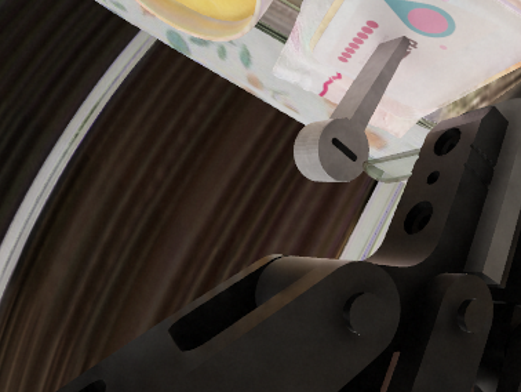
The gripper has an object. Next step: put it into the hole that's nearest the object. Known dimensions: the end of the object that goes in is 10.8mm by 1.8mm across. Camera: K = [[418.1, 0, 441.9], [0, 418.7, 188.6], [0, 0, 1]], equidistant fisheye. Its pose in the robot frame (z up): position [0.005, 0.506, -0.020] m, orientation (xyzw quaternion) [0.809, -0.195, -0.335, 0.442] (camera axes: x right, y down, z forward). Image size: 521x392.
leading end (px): [368, 174]
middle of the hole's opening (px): [344, 149]
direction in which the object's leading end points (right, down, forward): [-0.72, 0.11, 0.69]
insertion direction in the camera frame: [-0.76, -0.03, 0.65]
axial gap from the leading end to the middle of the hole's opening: 6.3 mm
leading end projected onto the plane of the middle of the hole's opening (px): [356, 173]
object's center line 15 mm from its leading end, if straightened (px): [402, 174]

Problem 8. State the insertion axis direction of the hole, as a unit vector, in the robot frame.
[-1.00, 0.10, 0.00]

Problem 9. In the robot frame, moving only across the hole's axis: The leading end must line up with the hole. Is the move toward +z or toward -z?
-z

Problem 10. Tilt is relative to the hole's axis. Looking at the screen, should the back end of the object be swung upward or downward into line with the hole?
downward

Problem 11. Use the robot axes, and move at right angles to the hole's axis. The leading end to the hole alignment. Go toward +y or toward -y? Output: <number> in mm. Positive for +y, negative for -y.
8.3

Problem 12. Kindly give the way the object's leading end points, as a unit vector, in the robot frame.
[-1.00, -0.02, 0.09]

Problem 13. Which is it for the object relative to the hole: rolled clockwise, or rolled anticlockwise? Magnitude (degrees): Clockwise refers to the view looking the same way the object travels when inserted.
clockwise, 2°

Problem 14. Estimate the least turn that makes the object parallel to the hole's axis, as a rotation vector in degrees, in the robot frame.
[-1, -5, -7]

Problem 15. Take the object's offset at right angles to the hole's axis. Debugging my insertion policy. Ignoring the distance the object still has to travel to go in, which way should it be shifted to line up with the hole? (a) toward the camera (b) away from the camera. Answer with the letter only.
a
